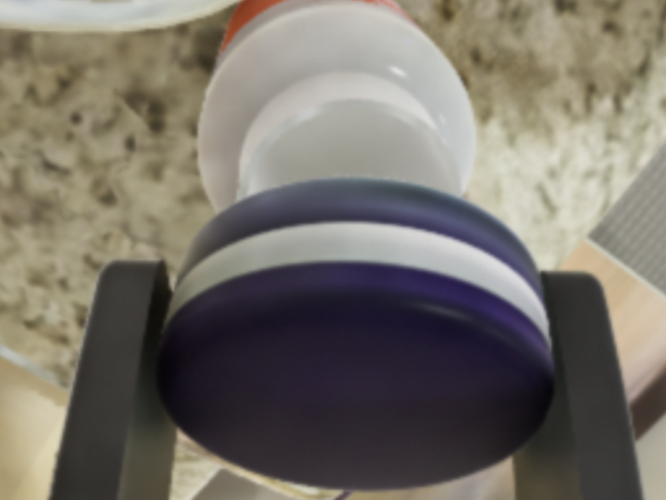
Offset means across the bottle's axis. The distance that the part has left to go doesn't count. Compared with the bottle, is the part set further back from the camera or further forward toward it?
Further forward
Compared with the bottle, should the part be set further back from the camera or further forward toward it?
Further back
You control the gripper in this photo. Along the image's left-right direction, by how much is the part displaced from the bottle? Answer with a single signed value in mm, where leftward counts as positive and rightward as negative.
+2 mm
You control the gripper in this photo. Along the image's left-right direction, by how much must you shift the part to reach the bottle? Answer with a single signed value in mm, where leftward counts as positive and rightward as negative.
-2 mm
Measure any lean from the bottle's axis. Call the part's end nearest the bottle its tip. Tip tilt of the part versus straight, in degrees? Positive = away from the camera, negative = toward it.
-19°
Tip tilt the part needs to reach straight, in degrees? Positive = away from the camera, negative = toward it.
+19°
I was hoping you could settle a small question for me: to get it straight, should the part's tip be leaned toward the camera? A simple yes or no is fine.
No
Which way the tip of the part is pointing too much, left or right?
It points too much to the right.
